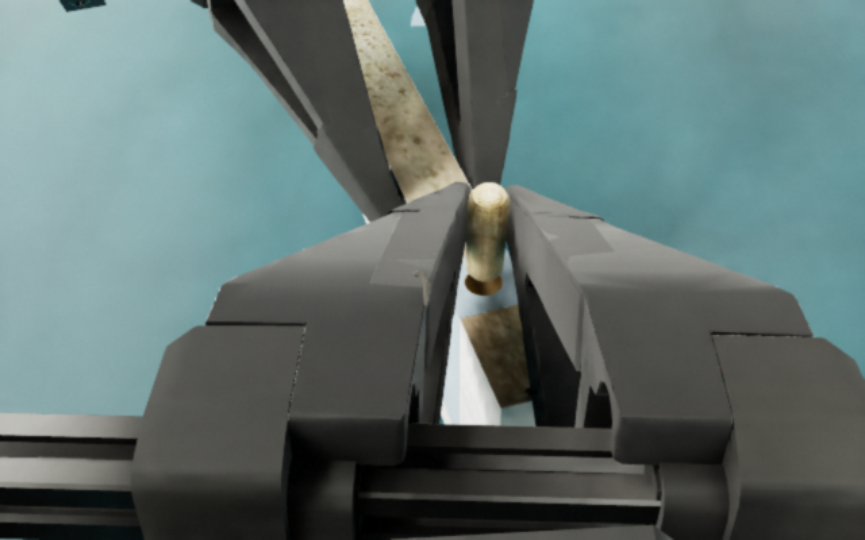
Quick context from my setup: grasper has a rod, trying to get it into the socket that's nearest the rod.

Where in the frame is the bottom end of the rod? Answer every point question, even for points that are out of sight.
(484, 269)
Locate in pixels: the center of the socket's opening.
(483, 282)
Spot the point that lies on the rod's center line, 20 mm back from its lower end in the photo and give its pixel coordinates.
(488, 210)
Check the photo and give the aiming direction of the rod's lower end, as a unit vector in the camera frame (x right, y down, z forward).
[0.01, 0.57, 0.82]
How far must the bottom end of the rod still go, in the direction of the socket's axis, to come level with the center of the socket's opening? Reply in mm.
1.8 mm
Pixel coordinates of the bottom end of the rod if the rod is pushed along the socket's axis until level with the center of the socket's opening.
(484, 275)
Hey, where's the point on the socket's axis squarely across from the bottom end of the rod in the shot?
(483, 276)
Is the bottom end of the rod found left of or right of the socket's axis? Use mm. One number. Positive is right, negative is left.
0.1
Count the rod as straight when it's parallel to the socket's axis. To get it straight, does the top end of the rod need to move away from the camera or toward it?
Away
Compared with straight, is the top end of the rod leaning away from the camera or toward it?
Toward
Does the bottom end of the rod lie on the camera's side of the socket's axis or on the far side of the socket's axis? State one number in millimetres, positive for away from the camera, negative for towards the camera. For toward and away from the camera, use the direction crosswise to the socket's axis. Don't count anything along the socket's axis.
2.1
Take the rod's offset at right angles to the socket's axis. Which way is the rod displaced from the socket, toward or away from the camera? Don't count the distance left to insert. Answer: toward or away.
away
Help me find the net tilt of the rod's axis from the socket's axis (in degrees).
12 degrees
